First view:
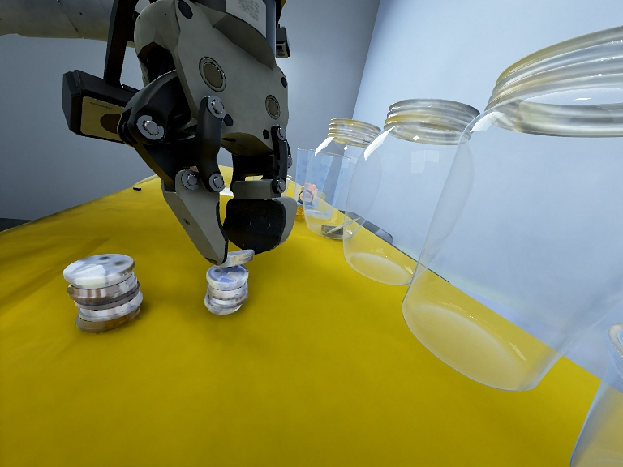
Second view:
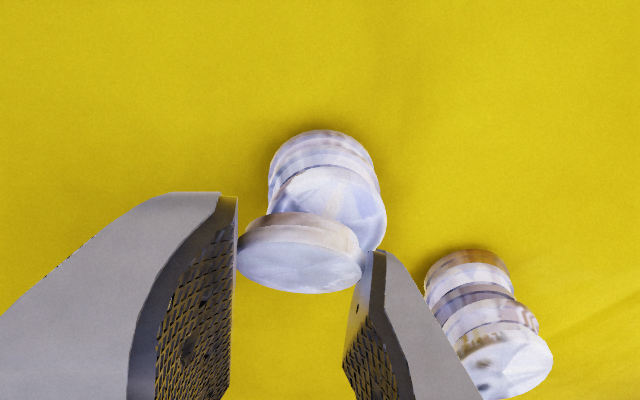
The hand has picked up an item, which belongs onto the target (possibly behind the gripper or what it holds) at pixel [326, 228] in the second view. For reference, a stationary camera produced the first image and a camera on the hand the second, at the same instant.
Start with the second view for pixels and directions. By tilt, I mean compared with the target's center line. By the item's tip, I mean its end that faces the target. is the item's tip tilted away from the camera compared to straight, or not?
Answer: no
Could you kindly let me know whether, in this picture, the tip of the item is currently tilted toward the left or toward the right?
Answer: The tip is tilted toward the right.
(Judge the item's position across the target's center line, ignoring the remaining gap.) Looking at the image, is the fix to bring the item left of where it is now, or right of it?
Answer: The fix is to bring it right.
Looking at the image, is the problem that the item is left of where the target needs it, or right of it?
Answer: It's left of it.
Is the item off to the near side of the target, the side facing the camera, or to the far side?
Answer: near
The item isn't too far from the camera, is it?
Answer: No, it isn't.
